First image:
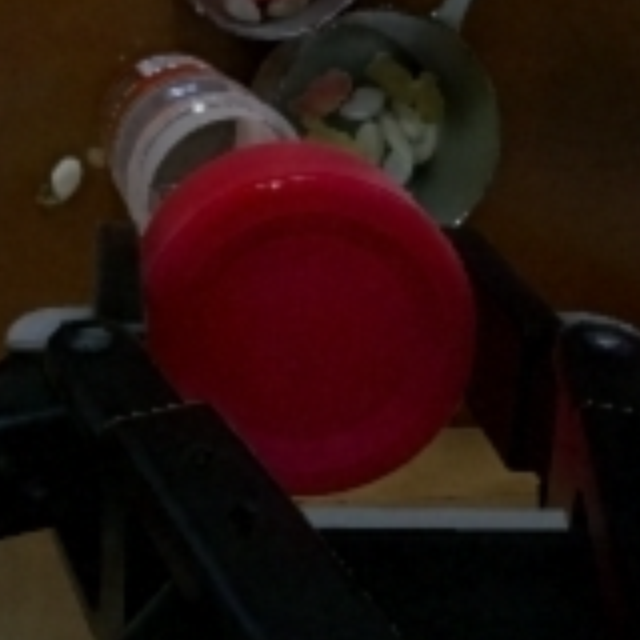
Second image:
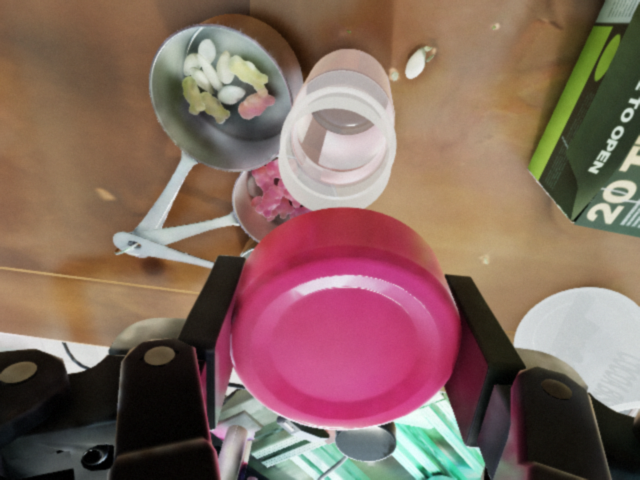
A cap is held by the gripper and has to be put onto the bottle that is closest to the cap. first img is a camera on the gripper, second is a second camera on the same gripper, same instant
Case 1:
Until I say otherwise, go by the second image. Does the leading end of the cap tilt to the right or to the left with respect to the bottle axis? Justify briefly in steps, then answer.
Leading end at (341, 300)
20 mm back along its center line: (344, 354)
If it were straight, that would be at (336, 357)
The difference has a component of 7.7 px to the right
At about 4.57 px/mm, that's 7.7 / 4.57 = 1.7 mm
Its tail end leans asin(1.7 / 20) = 5° that way, so its leading end points to the left
So: left

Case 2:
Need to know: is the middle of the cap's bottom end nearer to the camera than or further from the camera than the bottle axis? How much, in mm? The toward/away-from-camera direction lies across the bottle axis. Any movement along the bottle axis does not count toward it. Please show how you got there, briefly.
The second image: leading end at (341, 300), bottle at (337, 149)
The first image: leading end at (285, 290), bottle at (221, 188)
Let g be the gap along the axis, d the offset away from the second image's camera, and s the offset to the right in the second image
s ≈ 7.8 mm
In the second image it looks 37.2 mm out along the axis: 0.34 g + 0.94 d - 0.05 s = 37.2
In the first image it looks 20.1 mm out along the axis: 0.3 g - 0.73 d - 0.61 s = 20.1
Solving: g = 95.8 mm, d = 5.3 mm
So: 5.3 mm further
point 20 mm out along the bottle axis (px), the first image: (237, 207)
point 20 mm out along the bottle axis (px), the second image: (334, 166)
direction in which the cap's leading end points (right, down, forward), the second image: [0.01, -0.47, 0.88]
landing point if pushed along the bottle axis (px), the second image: (353, 164)
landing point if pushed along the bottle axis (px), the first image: (193, 168)
